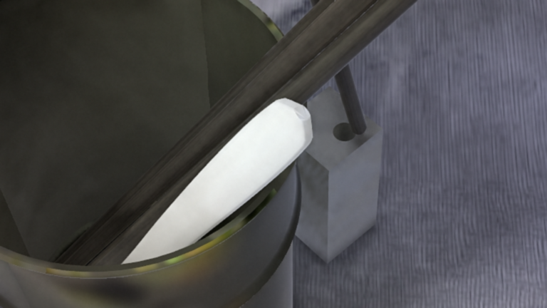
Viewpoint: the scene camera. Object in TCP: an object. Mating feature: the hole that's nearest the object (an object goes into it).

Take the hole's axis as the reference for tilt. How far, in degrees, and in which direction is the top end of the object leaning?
12° to the left
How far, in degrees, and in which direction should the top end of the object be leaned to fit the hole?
12° to the right
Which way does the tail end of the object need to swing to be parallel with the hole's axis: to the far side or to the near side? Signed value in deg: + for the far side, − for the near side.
1
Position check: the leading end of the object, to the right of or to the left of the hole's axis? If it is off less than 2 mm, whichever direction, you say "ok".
right
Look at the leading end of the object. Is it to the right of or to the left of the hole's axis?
right
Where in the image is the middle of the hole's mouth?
(344, 131)
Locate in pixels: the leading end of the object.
(359, 130)
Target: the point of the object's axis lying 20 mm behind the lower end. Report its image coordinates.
(346, 86)
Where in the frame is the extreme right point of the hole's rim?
(356, 132)
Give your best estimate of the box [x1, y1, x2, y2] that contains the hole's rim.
[332, 122, 356, 141]
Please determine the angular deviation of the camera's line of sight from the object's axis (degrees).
37°
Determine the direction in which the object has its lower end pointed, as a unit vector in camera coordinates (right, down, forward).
[0.23, 0.56, 0.79]
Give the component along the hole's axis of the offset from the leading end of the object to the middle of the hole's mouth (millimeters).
1 mm
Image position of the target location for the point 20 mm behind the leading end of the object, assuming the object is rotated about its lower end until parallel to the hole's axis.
(362, 84)
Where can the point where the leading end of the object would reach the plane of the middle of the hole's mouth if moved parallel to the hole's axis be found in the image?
(359, 132)
